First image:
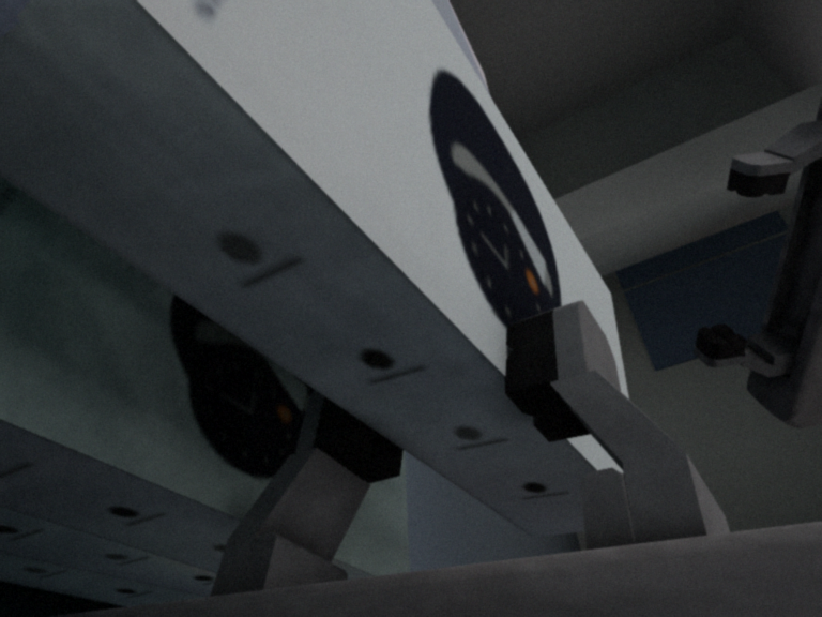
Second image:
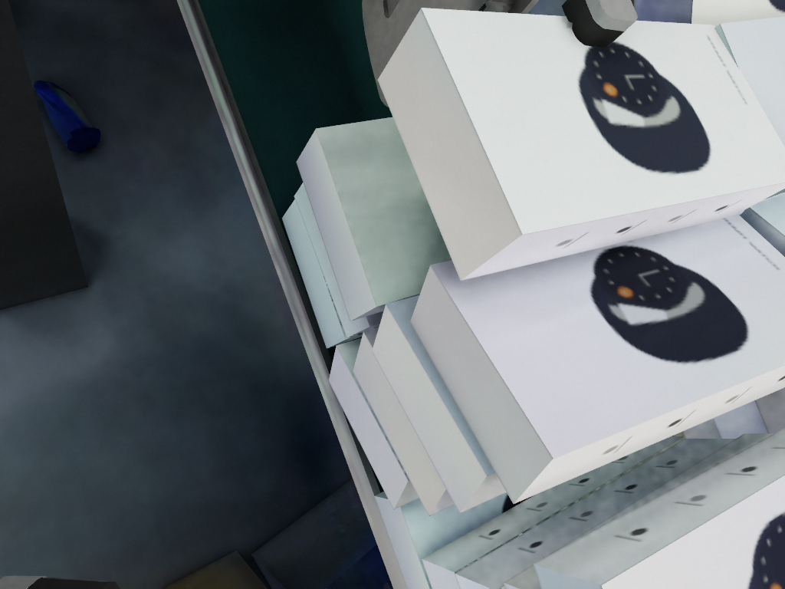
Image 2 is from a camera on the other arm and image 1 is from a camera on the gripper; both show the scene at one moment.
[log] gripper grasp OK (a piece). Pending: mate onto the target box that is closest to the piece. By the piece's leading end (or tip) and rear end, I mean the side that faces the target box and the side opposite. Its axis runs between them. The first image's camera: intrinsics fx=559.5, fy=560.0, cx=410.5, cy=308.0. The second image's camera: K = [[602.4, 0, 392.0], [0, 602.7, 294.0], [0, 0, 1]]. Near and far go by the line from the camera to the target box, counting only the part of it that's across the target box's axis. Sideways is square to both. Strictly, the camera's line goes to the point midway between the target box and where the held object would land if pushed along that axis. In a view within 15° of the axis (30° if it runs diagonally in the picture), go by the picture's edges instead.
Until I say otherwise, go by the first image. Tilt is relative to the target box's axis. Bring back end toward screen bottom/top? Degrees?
Toward screen top, 2°
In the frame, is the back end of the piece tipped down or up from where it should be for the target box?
down
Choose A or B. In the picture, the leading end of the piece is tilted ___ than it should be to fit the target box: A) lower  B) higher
B
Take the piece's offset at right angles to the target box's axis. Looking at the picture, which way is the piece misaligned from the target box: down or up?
Up
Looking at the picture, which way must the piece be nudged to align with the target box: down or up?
Down
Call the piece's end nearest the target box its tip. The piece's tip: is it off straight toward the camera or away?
Away, by 10°.
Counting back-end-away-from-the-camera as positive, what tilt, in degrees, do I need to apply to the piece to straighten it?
10 degrees
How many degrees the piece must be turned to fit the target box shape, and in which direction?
2° counterclockwise
